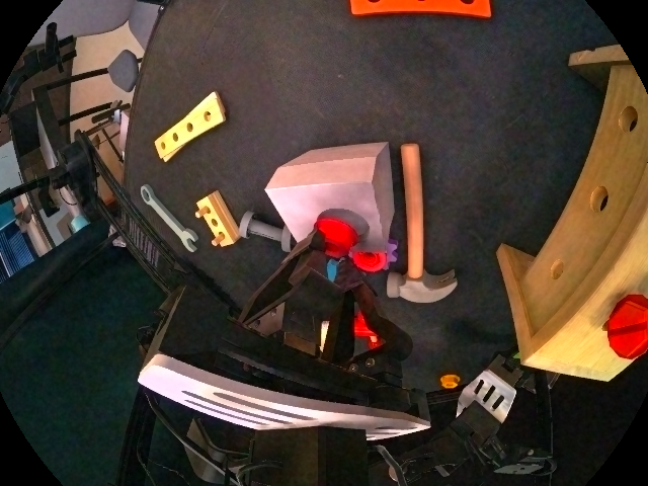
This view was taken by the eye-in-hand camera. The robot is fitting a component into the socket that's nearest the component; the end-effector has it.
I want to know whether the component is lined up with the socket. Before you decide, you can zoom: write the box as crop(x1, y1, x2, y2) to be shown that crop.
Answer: crop(290, 190, 400, 300)
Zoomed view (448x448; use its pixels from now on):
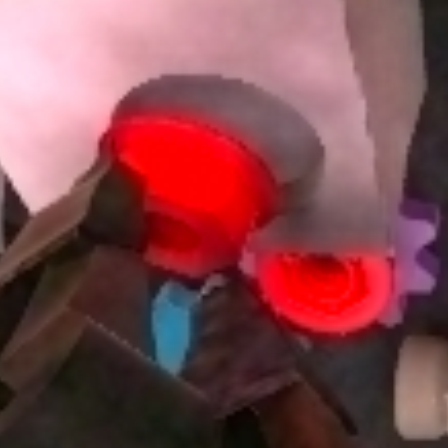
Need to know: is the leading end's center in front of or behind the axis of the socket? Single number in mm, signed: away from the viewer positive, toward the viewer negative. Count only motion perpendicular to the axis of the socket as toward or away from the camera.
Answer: 6.2
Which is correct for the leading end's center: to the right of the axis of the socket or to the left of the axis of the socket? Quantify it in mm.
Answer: left, 3.6 mm
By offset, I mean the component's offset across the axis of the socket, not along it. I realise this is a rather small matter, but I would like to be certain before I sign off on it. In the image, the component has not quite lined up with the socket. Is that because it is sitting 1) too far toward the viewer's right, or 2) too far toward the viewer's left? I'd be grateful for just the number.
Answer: 2
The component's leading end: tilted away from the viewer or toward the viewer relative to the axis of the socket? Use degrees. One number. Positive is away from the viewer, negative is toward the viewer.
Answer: -5
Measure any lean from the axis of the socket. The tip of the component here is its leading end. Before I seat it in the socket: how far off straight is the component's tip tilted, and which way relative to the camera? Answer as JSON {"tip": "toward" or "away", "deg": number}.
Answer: {"tip": "toward", "deg": 5}
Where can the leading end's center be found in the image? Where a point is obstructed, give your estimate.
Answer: (188, 175)
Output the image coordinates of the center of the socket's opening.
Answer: (216, 152)
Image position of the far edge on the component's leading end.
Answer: (177, 221)
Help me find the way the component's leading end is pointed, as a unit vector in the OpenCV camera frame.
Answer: [0.32, -0.82, 0.48]
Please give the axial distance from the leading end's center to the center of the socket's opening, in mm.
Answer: 1.7 mm
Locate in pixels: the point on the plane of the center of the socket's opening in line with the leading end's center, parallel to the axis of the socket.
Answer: (190, 167)
